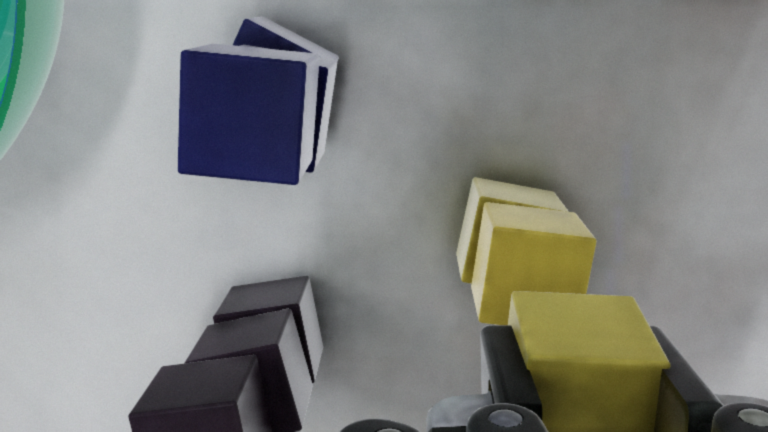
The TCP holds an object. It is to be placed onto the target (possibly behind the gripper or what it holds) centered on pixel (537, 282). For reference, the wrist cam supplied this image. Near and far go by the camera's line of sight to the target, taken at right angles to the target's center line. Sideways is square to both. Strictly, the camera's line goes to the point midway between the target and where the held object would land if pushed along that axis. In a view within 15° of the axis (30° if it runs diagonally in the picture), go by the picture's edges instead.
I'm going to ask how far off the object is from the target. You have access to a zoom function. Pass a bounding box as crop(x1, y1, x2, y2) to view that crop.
crop(330, 122, 640, 432)
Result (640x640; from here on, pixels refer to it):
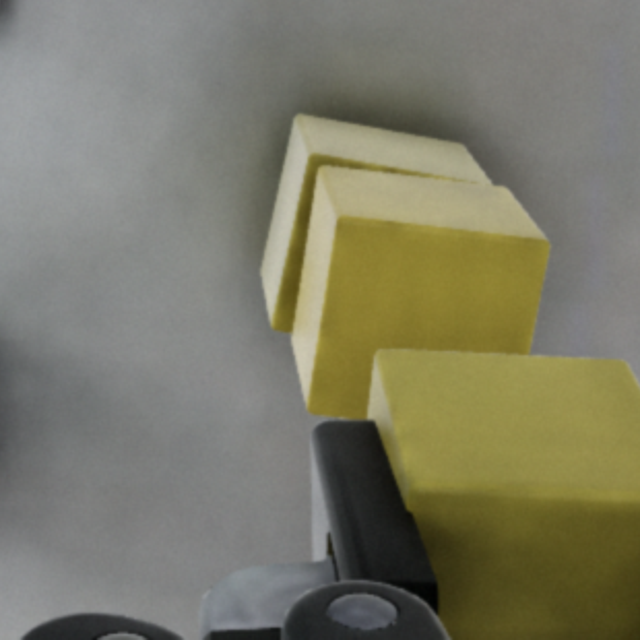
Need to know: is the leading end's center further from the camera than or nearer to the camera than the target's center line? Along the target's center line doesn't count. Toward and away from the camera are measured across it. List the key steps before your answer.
Leading end at (484, 459), target at (427, 330)
Gap along the axis ≈ 28.1 mm
Pushed straight on, it lands at (440, 361)
Its miss has a component of 33.8 px further from the camera
Scale that way ≈ 7.81 px/mm
Offset = 33.8 / 7.81 = 4.3 mm
Answer: Further
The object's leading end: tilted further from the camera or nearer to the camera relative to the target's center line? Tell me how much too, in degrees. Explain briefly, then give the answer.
If it were straight, the object would be seen about 27° from end-on
It's seen about 34° from end-on
Its tail end leans 34 - 27 = 7° further from the camera, so its leading end points nearer to the camera
Answer: 7° nearer
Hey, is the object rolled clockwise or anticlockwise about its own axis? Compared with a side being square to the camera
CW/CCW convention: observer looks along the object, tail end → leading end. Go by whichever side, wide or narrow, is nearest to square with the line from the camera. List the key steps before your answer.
Across its leading end, its midline runs from (361, 454) to (608, 465)
Square to the camera, that would run from (366, 496) to (605, 422)
So it's rolled about 23° clockwise
Answer: Clockwise
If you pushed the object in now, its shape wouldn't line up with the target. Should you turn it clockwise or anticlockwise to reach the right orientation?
Turn it clockwise.
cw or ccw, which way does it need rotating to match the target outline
cw
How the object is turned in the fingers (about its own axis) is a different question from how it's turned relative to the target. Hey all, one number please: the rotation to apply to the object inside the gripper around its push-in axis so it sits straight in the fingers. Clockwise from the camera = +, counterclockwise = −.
-3°
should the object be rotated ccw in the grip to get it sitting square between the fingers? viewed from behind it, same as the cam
yes
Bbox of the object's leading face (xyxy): [349, 345, 628, 568]
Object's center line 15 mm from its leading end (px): (514, 544)
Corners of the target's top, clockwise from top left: (337, 214), (554, 241), (514, 442), (305, 417)
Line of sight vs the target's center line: 22°
